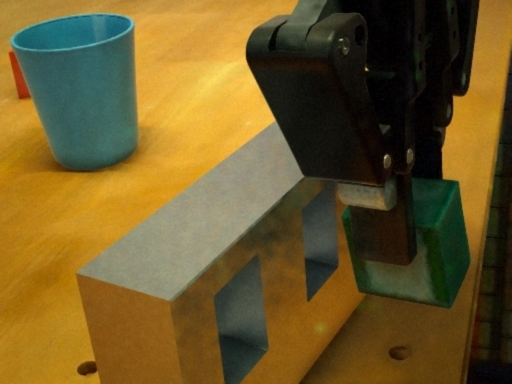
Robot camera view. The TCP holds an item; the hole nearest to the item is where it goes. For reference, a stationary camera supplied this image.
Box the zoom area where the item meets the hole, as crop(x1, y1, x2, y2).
crop(242, 90, 512, 360)
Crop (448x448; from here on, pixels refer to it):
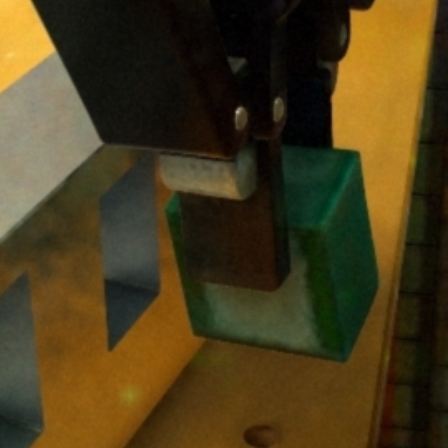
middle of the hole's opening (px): (131, 249)
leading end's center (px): (196, 237)
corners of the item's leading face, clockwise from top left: (203, 134), (230, 262), (190, 338), (157, 208)
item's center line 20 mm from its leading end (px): (276, 248)
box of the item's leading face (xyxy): [157, 134, 230, 338]
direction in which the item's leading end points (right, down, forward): [-0.86, -0.10, 0.51]
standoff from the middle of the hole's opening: 12 mm
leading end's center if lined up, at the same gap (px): (177, 259)
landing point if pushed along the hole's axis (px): (152, 227)
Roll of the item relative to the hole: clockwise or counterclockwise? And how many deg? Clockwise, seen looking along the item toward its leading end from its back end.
12° counterclockwise
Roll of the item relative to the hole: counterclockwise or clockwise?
counterclockwise
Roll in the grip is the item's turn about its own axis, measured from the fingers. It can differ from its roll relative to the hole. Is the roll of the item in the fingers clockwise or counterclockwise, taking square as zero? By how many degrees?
12° counterclockwise
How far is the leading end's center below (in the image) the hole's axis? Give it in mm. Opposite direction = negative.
-6
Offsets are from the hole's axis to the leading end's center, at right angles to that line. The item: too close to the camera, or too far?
Too far
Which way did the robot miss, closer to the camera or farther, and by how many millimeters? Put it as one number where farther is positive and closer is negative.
+9 mm
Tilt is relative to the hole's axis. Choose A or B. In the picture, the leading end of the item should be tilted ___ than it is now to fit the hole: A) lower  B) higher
B
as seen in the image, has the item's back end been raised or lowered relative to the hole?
it's been raised.
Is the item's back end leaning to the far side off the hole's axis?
no
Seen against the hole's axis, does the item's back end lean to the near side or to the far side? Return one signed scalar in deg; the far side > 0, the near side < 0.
-2
